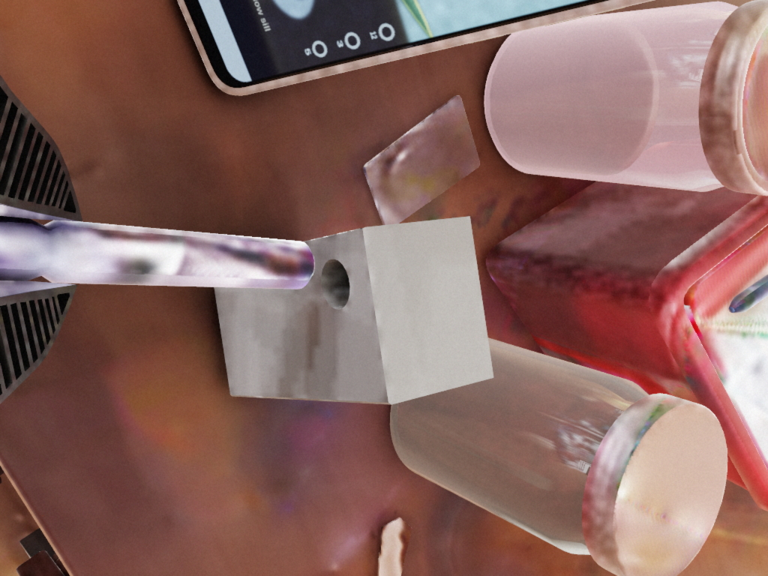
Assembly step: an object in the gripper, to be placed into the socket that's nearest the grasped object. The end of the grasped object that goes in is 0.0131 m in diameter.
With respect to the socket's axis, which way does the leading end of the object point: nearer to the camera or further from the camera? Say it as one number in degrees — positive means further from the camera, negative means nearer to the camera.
+4
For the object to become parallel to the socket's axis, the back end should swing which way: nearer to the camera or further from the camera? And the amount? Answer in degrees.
further, 4°
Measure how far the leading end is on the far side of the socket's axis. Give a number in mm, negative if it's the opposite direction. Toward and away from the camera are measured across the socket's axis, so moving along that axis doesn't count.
+4.5
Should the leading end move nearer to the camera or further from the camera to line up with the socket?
nearer
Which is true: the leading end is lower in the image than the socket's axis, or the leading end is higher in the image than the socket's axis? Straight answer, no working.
higher
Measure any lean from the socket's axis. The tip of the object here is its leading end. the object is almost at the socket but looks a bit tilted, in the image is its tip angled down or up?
its tip is angled down.
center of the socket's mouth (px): (335, 284)
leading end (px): (306, 265)
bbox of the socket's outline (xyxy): [321, 258, 349, 309]
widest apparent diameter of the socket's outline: 51 px
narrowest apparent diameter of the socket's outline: 28 px
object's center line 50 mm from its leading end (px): (132, 255)
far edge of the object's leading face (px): (294, 267)
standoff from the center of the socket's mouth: 5.4 mm
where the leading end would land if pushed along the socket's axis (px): (323, 263)
